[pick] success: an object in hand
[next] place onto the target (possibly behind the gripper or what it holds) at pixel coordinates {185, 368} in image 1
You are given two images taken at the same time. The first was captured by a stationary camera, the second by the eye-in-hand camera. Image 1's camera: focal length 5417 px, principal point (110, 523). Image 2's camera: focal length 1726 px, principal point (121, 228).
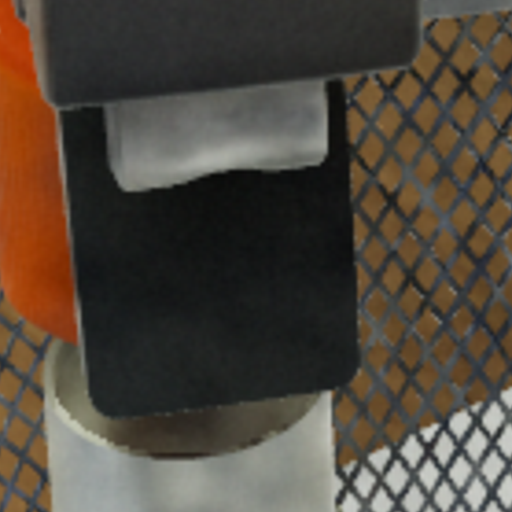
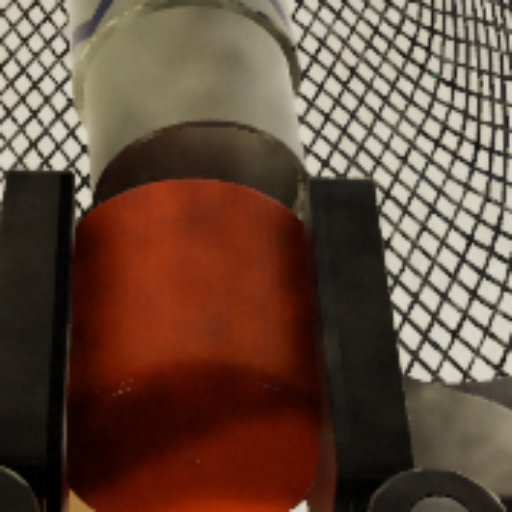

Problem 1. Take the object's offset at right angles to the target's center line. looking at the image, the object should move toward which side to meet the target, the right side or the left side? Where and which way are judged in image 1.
the right side
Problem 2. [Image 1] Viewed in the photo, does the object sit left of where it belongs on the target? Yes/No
Yes
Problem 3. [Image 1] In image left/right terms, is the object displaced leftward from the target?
Yes
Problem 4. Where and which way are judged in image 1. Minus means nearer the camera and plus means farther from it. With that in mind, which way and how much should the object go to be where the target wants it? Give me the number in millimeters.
-2 mm
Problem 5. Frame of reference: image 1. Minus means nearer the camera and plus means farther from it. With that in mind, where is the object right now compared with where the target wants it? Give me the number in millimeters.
+2 mm
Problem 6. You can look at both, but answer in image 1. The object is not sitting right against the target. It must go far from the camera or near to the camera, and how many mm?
Near to the camera, by 2 mm.
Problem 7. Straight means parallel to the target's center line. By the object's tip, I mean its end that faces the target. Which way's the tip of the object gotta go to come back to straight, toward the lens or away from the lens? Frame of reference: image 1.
Away
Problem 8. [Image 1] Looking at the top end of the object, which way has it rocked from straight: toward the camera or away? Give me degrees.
Away from the camera, 3.1°
